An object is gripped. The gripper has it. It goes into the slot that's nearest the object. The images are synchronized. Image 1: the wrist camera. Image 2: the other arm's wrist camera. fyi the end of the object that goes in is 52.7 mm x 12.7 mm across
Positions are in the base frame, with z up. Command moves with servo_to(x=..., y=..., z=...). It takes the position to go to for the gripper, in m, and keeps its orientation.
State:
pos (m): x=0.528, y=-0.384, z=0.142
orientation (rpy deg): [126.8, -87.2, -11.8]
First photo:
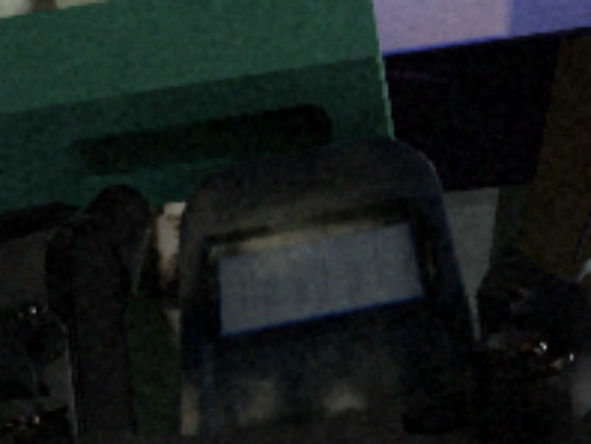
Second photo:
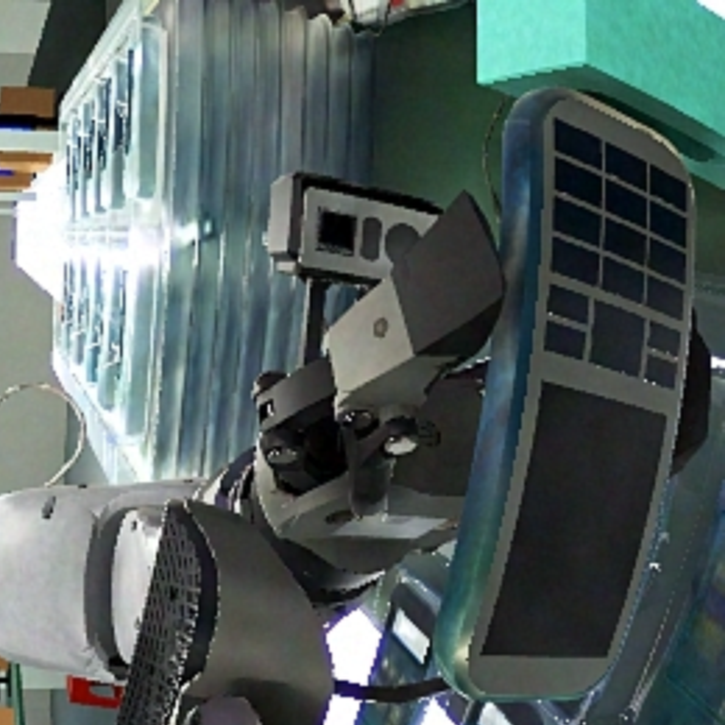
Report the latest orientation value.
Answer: [126.8, -87.2, -11.8]
